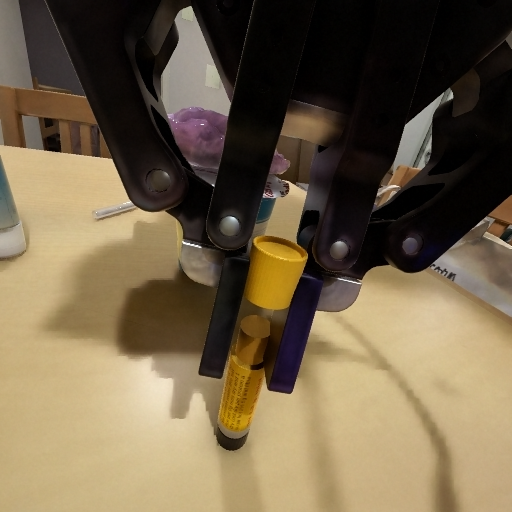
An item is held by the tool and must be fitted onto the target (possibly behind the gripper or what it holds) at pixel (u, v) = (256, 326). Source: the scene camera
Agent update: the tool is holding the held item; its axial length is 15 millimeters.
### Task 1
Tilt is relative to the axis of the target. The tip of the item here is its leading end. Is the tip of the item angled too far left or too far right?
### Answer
Too far left

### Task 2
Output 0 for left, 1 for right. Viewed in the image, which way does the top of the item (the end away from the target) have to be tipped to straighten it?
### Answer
0

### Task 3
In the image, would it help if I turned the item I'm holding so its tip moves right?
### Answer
Yes

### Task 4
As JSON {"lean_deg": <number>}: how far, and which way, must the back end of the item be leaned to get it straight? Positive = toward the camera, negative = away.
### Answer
{"lean_deg": 3}

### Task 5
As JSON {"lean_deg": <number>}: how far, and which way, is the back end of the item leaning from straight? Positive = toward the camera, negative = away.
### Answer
{"lean_deg": -3}

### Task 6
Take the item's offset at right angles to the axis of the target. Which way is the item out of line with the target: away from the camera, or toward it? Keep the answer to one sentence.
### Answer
It is out of line toward the camera.
